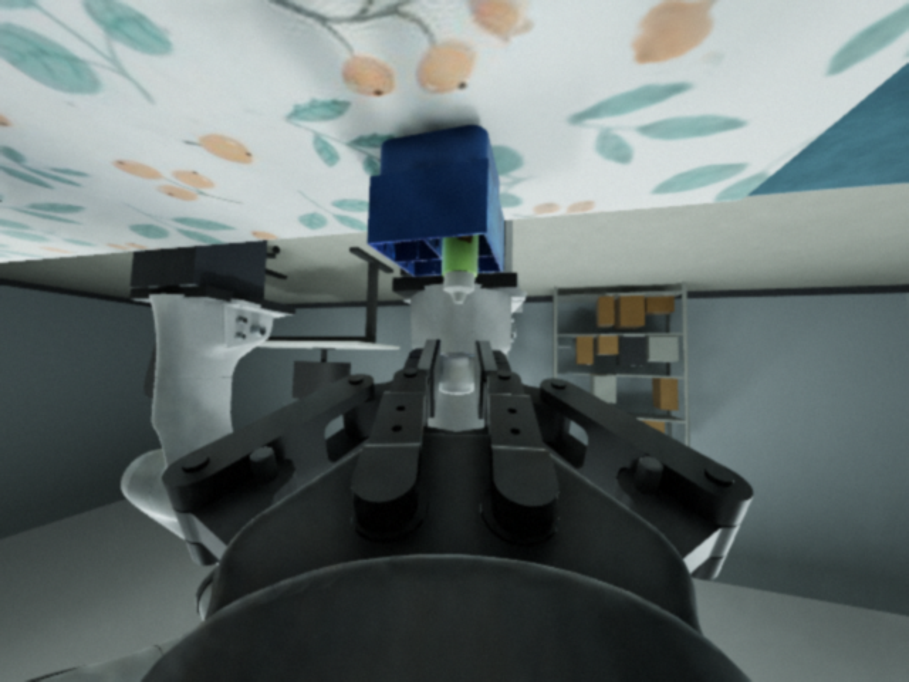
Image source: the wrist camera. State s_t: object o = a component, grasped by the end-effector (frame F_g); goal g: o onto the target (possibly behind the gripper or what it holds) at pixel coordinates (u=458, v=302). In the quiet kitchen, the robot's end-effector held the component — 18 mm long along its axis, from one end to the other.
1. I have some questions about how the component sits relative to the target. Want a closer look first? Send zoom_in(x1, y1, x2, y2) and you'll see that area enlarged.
zoom_in(380, 270, 530, 420)
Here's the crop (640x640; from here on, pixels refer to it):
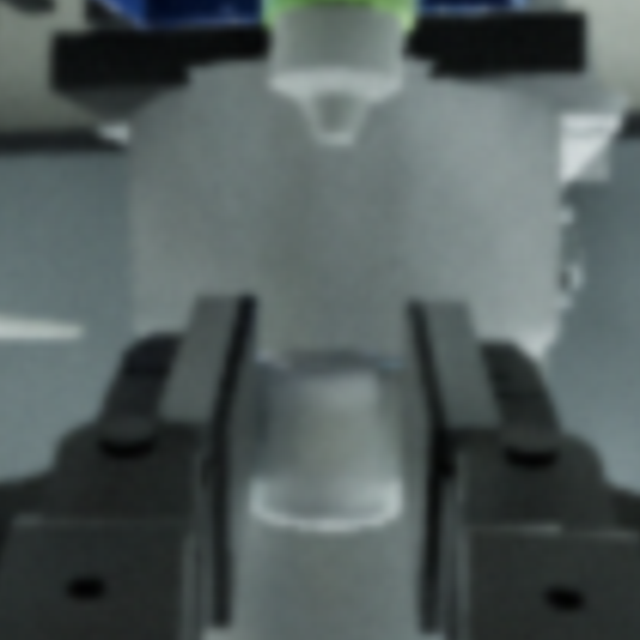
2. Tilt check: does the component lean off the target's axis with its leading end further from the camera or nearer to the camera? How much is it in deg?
Nearer, 8.9°
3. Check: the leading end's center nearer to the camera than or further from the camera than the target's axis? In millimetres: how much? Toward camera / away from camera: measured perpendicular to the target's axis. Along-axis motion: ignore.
Hard to tell from this view: somewhere between 6 mm nearer and 10 mm further. I'd look again from closer, or from another side.
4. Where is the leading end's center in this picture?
(328, 358)
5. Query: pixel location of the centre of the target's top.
(334, 138)
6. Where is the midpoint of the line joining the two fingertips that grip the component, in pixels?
(329, 398)
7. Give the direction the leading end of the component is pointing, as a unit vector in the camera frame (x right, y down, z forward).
[0.02, -1.00, -0.09]
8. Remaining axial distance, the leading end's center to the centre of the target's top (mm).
26 mm
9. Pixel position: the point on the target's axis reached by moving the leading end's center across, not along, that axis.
(329, 357)
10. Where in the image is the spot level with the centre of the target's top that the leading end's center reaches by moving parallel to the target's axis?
(334, 144)
